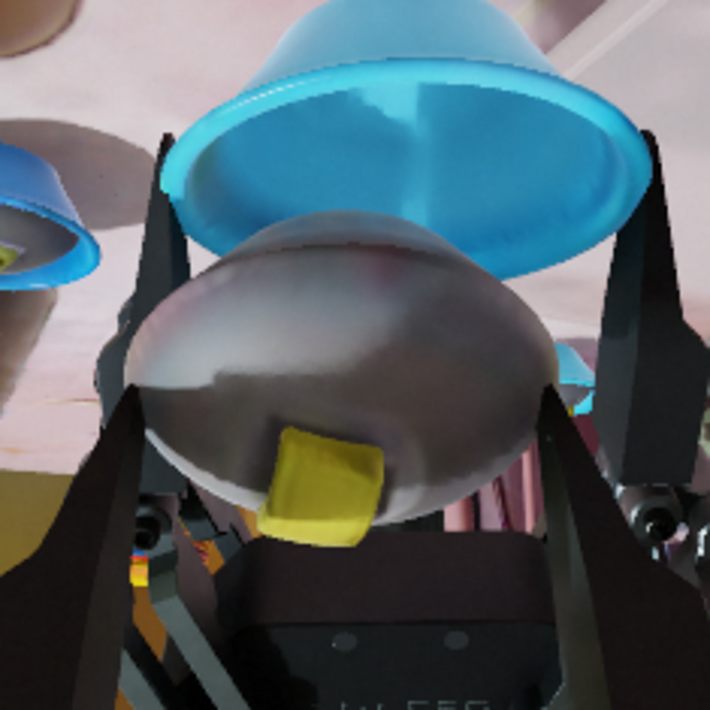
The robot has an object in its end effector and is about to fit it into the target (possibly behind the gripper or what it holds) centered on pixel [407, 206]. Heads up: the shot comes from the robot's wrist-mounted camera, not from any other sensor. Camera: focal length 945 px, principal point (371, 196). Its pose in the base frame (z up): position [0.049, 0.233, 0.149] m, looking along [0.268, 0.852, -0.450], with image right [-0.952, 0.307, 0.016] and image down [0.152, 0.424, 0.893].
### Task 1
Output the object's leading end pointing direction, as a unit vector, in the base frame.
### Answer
[0.10, 0.33, -0.94]
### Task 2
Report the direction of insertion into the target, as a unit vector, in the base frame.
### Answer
[0.00, 0.00, -1.00]
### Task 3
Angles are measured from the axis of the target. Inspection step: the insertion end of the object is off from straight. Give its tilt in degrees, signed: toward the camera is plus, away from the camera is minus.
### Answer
-20°
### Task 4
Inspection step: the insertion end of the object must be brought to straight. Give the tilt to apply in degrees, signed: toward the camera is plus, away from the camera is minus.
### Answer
20°
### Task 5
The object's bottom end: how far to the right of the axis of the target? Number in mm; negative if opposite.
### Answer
-10
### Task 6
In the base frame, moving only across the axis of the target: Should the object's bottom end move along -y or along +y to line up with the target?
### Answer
-y
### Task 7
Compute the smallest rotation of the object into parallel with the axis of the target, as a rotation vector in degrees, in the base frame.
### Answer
[-19, 6, 0]
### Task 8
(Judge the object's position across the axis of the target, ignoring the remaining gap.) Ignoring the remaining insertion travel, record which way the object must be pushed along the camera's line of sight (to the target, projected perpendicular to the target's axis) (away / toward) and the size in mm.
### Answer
Toward, 7 mm
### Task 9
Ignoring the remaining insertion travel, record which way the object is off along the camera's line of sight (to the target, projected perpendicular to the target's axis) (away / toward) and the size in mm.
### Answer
Away, 7 mm
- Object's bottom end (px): (347, 298)
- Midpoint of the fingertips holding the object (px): (347, 380)
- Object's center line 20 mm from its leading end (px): (346, 404)
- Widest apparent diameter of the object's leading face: 263 px
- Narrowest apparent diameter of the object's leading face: 174 px
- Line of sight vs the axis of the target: 64°
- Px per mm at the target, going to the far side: 2.8
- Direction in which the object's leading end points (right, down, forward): [-0.01, -0.69, 0.73]
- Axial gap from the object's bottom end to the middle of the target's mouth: 13 mm
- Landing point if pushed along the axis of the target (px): (347, 226)
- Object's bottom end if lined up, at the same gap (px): (410, 280)
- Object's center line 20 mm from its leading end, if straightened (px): (347, 423)
